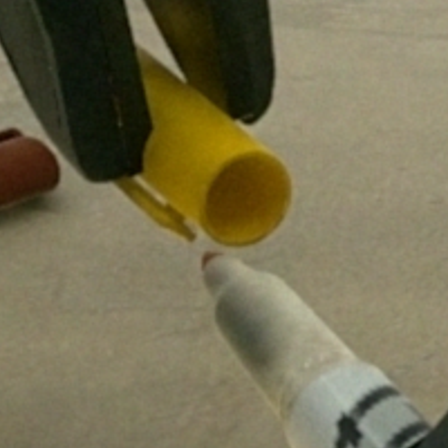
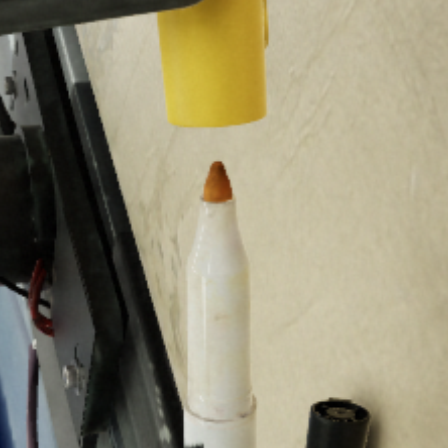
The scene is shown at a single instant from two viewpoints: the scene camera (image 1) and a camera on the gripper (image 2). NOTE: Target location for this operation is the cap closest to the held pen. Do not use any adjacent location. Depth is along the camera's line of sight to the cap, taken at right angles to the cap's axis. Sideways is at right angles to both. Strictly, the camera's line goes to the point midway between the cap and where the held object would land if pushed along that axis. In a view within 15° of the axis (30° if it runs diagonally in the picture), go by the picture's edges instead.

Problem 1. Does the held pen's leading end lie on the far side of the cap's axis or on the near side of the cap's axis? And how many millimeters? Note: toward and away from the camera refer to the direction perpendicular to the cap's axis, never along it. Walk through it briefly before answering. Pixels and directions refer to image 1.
Image 1: leading end at (207, 256), cap at (246, 199)
Image 2: leading end at (217, 161), cap at (217, 117)
Let g be the gap along the axis, d the offset away from image 1's camera, and s the offset downward in image 1
s ≈ 6.9 mm
In image 1 it looks 0.7 mm out along the axis: 0.58 g + 0.82 d - 0.03 s = 0.7
In image 2 it looks 5.2 mm out along the axis: 0.98 g + 0.09 d - 0.18 s = 5.2
Solving: g = 6.9 mm, d = -3.8 mm
=> 3.8 mm to the near side
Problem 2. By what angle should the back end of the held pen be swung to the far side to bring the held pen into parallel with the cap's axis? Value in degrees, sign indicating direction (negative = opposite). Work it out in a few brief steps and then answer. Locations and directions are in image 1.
If it were straight, the held pen would be seen about 36° from end-on
It's seen about 30° from end-on
Its back end leans 36 - 30 = 6° to the near side, so its leading end points to the far side
=> 6
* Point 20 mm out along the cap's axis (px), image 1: (339, 279)
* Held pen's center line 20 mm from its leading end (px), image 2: (219, 311)
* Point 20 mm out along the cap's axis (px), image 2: (230, 288)
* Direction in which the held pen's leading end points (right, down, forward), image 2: [-0.01, -0.83, -0.55]
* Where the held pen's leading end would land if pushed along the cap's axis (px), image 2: (213, 104)
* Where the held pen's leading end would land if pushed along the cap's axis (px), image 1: (178, 229)
